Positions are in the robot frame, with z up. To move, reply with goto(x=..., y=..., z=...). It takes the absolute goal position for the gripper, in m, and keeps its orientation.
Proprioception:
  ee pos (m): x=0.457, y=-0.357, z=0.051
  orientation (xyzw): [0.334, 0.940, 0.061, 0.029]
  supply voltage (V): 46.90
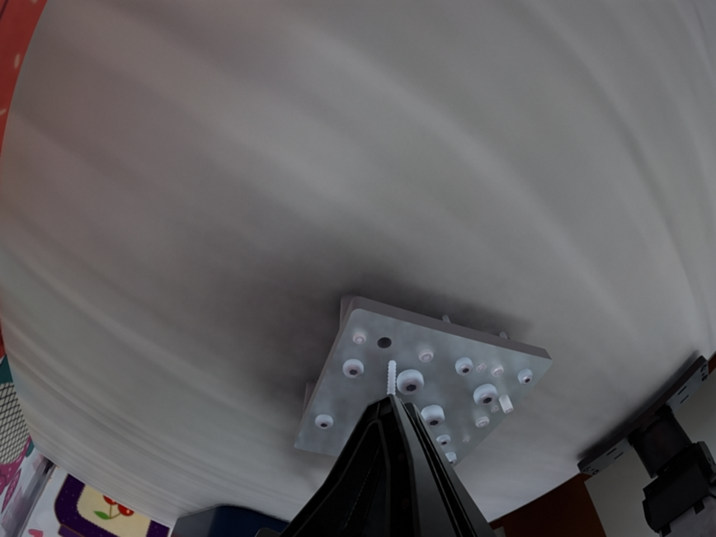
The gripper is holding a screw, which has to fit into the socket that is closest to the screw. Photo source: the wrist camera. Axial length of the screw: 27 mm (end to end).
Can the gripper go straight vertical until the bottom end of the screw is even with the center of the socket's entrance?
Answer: goto(x=0.457, y=-0.357, z=0.046)
